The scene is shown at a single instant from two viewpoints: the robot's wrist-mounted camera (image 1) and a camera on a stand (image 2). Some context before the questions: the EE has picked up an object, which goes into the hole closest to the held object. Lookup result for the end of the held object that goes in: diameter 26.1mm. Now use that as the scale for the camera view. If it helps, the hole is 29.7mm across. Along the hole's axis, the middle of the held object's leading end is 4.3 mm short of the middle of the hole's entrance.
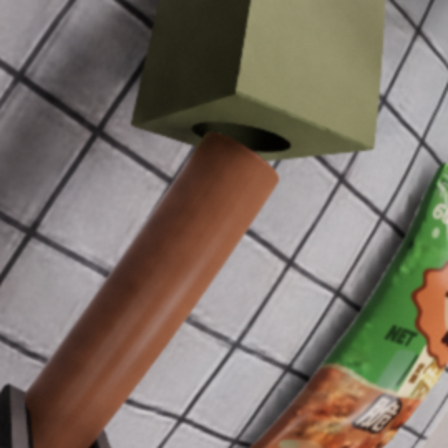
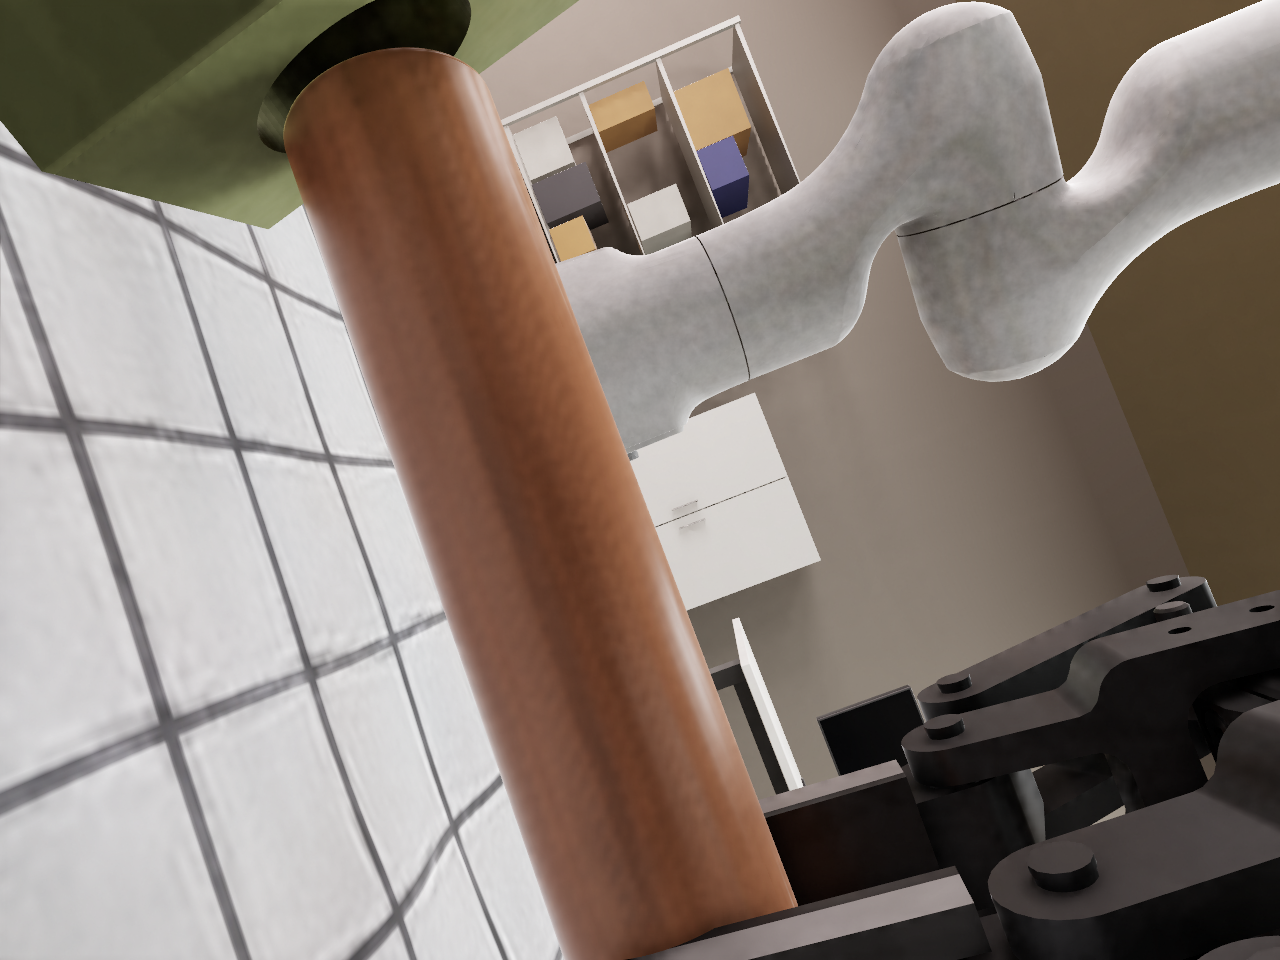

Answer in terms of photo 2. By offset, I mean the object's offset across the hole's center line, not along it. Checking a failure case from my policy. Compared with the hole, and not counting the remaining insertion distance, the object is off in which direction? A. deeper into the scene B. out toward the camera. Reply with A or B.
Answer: A
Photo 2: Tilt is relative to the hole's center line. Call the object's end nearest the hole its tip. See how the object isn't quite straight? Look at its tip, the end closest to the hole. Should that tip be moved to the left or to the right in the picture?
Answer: Left
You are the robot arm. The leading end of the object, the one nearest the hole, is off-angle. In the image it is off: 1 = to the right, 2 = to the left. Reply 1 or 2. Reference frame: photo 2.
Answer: 1
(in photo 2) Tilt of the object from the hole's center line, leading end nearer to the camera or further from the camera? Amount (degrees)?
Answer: further, 18.4°
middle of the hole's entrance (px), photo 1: [240, 138]
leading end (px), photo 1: [244, 155]
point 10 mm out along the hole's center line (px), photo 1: [234, 171]
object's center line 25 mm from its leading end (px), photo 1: [197, 225]
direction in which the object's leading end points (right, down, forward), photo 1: [0.57, -0.82, 0.07]
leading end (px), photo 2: [390, 120]
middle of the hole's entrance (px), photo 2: [369, 76]
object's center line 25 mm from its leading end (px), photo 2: [455, 301]
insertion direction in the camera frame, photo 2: [-0.56, -0.80, -0.21]
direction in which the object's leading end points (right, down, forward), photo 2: [-0.35, -0.93, 0.10]
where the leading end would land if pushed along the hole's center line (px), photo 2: [368, 89]
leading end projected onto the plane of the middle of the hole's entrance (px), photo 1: [246, 141]
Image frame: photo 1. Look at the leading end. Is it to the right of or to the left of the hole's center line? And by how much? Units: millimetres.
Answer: right, 1.9 mm
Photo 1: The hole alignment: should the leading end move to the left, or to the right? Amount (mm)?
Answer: left, 1.9 mm
